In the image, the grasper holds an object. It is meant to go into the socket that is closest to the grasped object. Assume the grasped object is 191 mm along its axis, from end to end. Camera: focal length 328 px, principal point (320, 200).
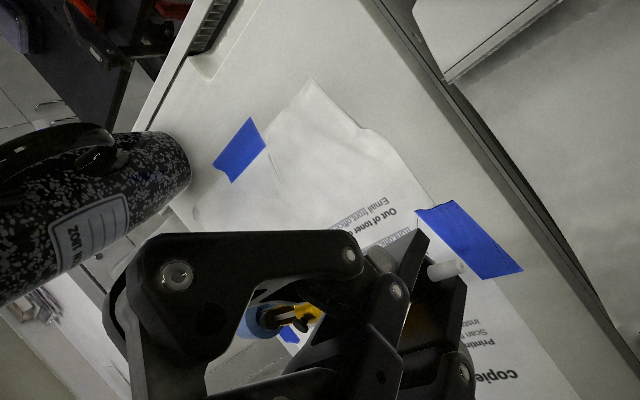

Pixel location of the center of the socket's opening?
(266, 315)
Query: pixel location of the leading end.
(268, 319)
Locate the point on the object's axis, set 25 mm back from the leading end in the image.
(280, 316)
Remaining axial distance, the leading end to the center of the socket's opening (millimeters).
2.7 mm
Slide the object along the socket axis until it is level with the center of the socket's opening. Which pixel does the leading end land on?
(267, 320)
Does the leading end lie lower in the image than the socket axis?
yes
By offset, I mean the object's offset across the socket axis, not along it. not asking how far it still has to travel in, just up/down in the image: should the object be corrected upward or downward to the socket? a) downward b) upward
b
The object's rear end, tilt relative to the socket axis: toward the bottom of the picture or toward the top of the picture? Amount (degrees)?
3° up
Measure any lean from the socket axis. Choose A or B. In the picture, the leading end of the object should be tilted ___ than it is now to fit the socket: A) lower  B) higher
B
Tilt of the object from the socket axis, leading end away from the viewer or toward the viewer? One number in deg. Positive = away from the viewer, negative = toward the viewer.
-1
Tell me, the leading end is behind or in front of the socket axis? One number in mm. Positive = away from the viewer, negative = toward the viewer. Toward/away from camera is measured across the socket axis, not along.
0.4
